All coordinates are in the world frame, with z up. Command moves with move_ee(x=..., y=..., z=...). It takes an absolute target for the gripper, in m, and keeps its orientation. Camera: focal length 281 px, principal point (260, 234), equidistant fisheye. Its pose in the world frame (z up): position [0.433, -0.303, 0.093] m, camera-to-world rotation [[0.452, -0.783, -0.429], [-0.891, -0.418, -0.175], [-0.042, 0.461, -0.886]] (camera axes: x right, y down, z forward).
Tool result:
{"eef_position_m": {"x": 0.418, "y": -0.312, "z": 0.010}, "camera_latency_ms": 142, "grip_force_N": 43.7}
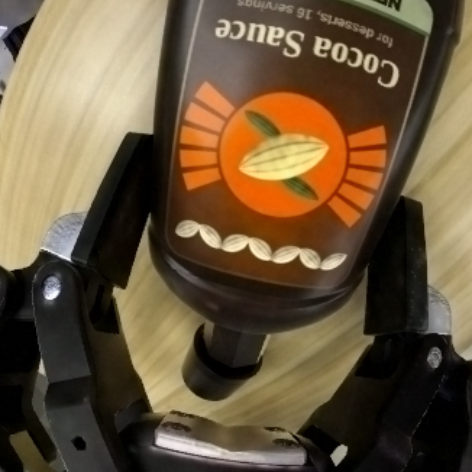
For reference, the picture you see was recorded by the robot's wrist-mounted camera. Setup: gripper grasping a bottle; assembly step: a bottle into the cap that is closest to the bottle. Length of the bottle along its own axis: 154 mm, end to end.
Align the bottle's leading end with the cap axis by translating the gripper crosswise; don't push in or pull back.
move_ee(x=0.418, y=-0.312, z=0.010)
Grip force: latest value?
43.7 N
